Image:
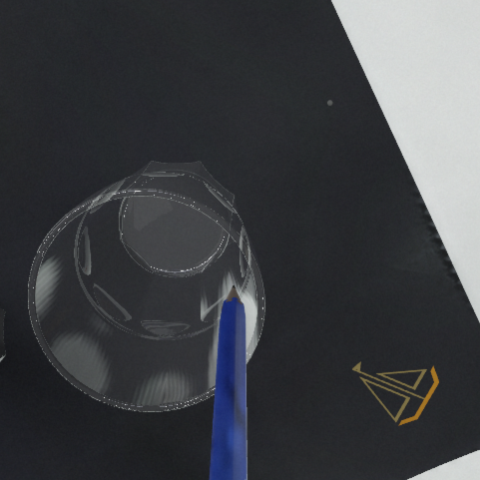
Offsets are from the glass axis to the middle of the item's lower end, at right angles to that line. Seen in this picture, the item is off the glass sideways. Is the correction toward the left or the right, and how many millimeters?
Toward the left, 26.5 mm
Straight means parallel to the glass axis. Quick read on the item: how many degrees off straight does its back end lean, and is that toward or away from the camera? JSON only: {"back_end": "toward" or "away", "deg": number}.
{"back_end": "away", "deg": 6}
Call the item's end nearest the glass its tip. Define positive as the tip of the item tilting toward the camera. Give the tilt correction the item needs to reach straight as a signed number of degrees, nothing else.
-6
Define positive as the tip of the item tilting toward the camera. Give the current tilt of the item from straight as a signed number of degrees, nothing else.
6
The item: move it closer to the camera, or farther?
Farther
